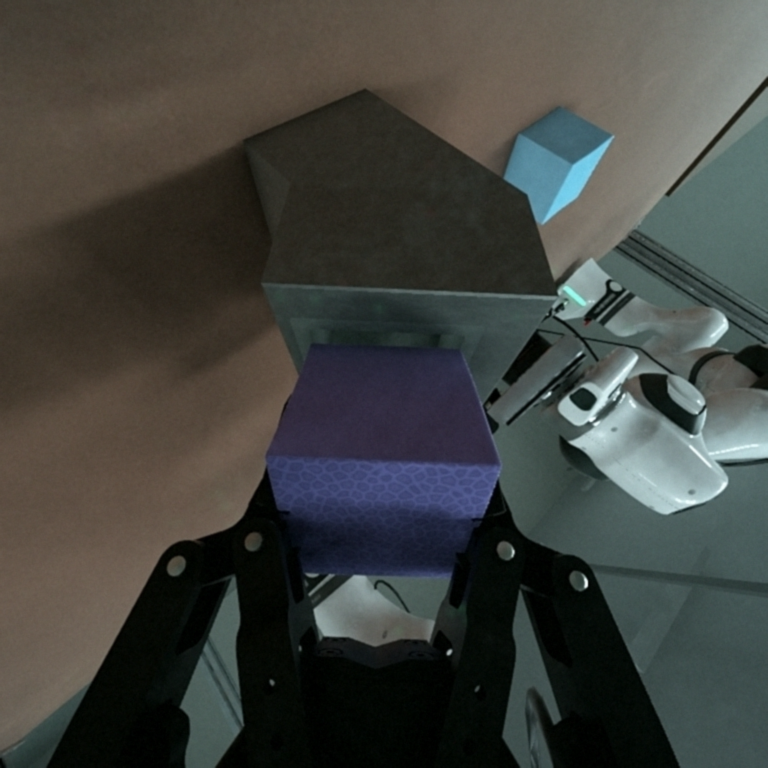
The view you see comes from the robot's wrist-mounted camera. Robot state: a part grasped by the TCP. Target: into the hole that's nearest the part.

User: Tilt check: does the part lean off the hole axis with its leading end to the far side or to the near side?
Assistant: far side
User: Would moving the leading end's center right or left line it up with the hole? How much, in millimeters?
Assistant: right, 0.2 mm
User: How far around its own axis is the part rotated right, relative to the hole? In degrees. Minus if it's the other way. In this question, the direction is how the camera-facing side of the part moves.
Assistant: 0
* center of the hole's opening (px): (384, 373)
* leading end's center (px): (383, 404)
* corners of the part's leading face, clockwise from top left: (310, 341), (461, 347), (440, 453), (321, 449)
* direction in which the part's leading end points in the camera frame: [0.01, -0.57, 0.82]
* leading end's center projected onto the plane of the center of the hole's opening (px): (384, 372)
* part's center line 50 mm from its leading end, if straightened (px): (378, 524)
